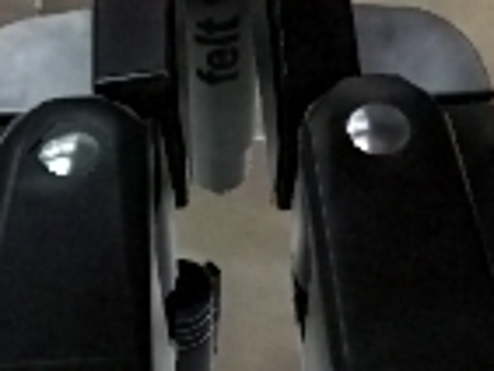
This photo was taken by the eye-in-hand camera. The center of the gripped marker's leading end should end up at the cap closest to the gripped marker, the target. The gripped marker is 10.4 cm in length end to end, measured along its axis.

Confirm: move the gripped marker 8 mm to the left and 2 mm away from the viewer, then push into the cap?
Not yet. Swing the gripped marker's rear end 7° away from the viewer, pivoting on its leading end. Then make that move, and guide it straight in.

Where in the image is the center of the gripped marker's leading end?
[220, 192]

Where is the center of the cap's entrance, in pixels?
[179, 285]

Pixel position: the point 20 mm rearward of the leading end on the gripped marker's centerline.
[218, 116]

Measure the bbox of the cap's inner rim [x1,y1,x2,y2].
[149, 260, 209, 311]

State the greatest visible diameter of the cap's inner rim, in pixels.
60

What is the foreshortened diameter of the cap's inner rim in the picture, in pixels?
50

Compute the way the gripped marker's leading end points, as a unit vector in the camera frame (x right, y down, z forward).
[-0.04, 0.58, 0.81]

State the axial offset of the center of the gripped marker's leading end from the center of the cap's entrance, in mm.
28

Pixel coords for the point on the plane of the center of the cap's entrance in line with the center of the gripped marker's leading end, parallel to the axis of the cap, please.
[221, 291]

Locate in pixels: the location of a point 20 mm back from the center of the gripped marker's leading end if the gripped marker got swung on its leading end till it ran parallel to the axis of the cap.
[219, 104]

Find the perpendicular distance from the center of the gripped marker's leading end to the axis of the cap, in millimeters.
8

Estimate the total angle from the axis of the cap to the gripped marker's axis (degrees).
7
